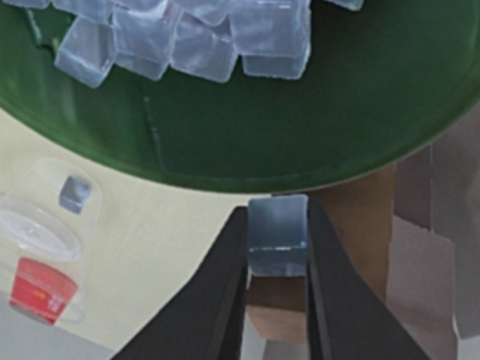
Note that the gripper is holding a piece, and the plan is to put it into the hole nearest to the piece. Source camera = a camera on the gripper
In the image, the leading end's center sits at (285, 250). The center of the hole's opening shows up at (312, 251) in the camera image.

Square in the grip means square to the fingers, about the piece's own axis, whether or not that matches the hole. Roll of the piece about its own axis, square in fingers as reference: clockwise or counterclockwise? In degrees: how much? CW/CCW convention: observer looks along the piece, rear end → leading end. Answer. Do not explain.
1 deg clockwise
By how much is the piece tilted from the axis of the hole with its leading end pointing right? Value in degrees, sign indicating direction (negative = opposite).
+2
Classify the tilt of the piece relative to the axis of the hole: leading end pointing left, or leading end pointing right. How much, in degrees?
2 deg right
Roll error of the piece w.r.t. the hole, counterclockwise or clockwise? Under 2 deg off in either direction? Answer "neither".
Counterclockwise
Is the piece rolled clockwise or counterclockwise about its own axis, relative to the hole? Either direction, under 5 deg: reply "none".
Counterclockwise
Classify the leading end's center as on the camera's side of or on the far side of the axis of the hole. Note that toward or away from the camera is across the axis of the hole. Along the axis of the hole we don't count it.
Camera's side
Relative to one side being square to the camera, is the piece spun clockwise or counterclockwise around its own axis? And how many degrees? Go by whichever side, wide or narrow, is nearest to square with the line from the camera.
18 deg clockwise
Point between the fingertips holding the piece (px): (277, 217)
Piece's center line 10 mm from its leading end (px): (280, 235)
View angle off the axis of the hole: 28 deg
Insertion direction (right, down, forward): [0.17, 0.69, 0.71]
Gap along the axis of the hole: 9 mm
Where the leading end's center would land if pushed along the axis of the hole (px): (288, 263)
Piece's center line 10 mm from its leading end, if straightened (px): (281, 234)
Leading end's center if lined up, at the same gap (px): (309, 237)
